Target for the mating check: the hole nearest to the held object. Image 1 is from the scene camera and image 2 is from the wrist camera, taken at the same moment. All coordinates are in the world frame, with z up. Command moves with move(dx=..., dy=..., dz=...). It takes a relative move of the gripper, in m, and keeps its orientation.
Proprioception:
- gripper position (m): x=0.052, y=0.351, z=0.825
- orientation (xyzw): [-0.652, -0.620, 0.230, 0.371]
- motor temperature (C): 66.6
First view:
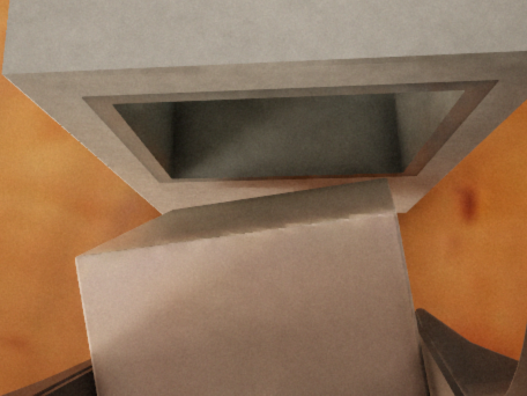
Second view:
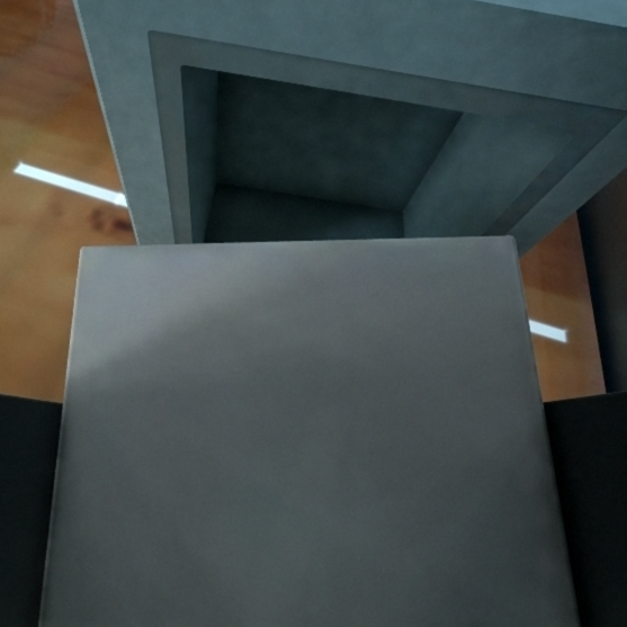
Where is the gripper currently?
x=0.052, y=0.351, z=0.825

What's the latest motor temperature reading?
66.6 C
